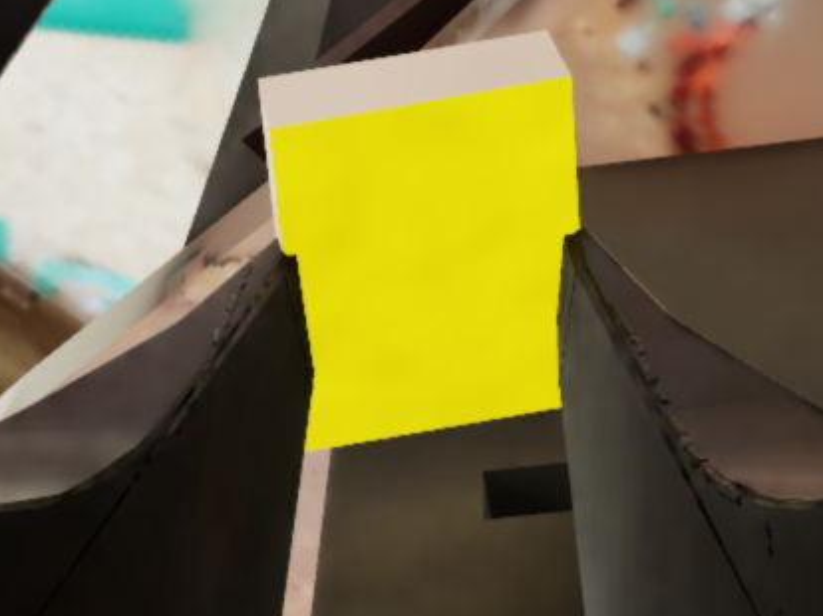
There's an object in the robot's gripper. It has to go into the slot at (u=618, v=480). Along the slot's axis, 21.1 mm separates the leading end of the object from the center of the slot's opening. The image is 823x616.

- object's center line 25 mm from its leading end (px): (446, 262)
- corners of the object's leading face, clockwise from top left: (294, 399), (568, 354), (588, 402), (304, 452)
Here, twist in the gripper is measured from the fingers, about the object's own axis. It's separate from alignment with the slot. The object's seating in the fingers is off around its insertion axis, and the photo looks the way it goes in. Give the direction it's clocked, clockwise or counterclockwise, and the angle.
counterclockwise, 14°
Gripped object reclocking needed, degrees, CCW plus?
-14°
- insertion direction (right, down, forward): [0.13, 0.82, 0.56]
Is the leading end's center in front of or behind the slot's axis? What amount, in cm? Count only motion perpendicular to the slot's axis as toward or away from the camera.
0.18 cm in front
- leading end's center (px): (442, 401)
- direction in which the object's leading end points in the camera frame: [-0.05, 0.74, 0.67]
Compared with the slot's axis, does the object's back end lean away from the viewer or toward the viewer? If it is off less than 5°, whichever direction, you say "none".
toward
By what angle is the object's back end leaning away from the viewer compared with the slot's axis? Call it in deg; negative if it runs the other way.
-9
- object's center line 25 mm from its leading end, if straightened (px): (410, 246)
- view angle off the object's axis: 41°
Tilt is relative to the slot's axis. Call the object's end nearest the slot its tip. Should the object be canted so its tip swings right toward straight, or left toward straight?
Right
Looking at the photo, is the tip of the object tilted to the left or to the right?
To the left.
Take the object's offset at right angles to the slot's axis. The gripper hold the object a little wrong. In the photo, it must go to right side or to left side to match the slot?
Right side
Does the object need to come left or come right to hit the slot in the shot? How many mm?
Right, 22.1 mm
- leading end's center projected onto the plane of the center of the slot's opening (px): (464, 513)
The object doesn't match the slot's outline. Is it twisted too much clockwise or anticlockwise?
anticlockwise
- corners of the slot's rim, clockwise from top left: (482, 471), (748, 442), (761, 490), (483, 519)
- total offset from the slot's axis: 2.21 cm
